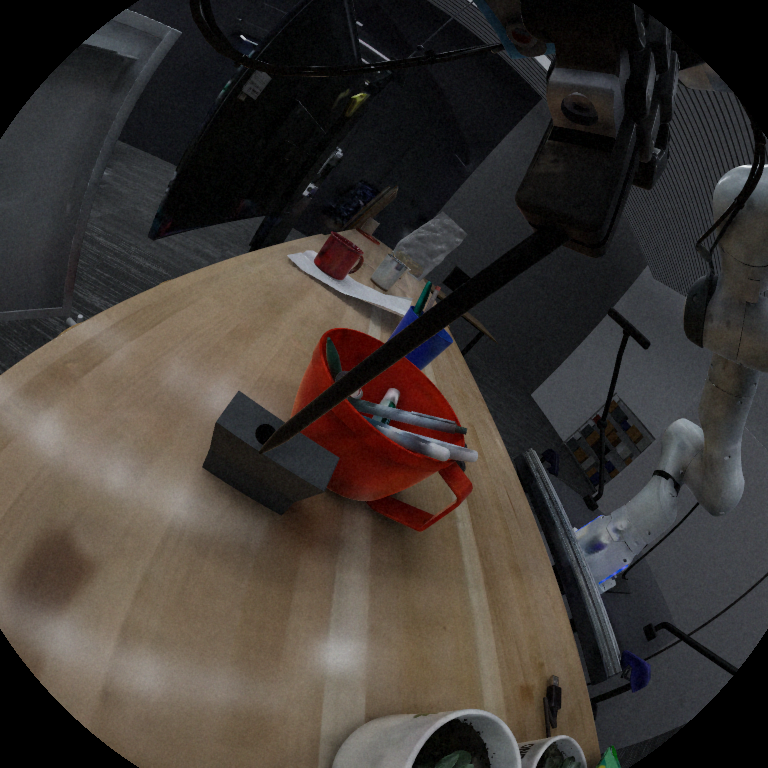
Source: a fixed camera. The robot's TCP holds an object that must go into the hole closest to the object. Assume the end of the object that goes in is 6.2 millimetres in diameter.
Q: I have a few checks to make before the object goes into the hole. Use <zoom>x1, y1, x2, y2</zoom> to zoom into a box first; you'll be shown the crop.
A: <zoom>190, 400, 300, 510</zoom>
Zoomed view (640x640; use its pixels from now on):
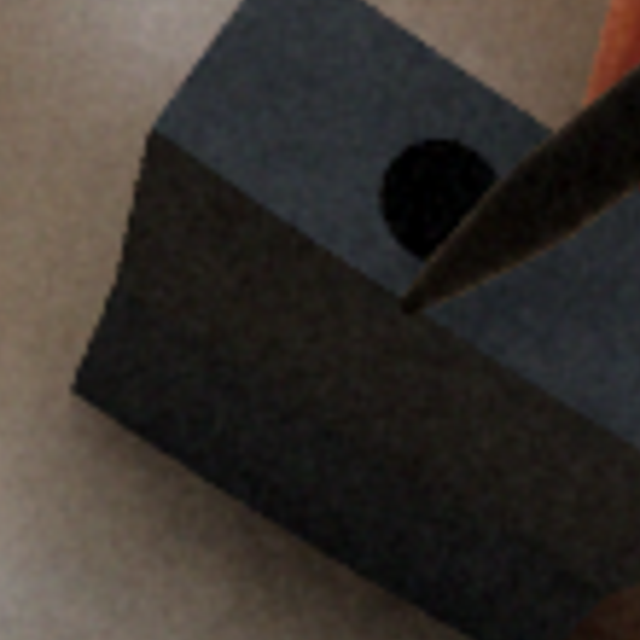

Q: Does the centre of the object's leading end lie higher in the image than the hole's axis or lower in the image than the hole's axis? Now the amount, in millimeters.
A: Lower, 9.7 mm

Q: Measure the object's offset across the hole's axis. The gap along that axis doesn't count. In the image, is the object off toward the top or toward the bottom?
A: Bottom

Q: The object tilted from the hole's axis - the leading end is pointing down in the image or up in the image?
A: Down
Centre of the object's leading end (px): (408, 305)
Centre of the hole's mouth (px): (443, 202)
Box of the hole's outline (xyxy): [380, 139, 506, 266]
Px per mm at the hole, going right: 12.2
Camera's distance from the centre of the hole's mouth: 14.9 cm
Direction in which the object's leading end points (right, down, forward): [-0.70, 0.48, 0.52]
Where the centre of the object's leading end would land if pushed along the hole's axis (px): (402, 312)
